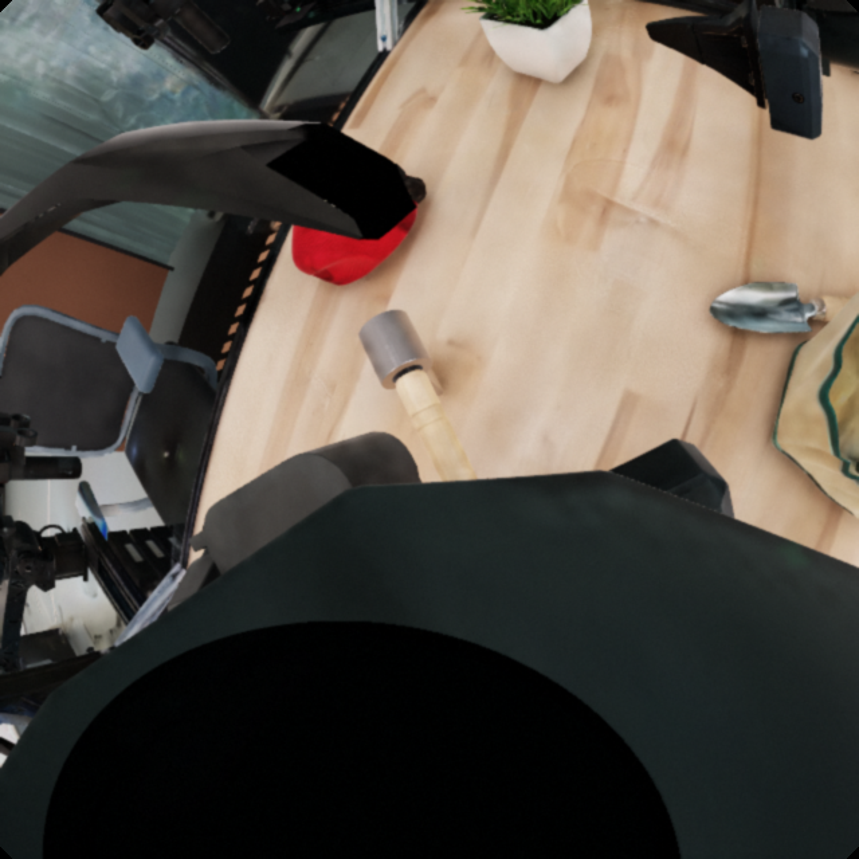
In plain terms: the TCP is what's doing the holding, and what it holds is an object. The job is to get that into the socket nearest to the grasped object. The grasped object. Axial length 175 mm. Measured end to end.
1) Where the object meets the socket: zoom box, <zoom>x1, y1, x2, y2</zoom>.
<zoom>270, 330, 490, 550</zoom>
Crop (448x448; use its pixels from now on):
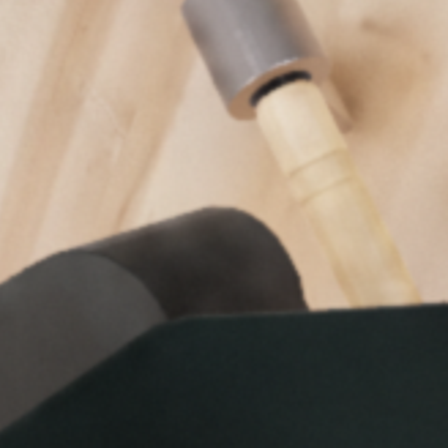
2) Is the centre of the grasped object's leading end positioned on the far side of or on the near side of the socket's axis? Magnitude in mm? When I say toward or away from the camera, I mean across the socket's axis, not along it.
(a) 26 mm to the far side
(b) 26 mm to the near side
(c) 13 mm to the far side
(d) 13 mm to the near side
d
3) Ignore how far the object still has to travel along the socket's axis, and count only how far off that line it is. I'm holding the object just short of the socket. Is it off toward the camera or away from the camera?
It's off toward the camera.
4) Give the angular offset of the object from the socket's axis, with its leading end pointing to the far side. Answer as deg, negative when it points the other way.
-11
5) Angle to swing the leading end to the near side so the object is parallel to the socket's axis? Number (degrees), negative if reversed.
-11
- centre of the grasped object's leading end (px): (280, 90)
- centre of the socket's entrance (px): (280, 89)
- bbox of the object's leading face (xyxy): [253, 75, 307, 104]
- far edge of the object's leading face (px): (283, 95)
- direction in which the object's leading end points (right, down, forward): [-0.45, -0.89, 0.04]
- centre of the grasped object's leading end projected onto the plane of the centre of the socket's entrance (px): (271, 72)
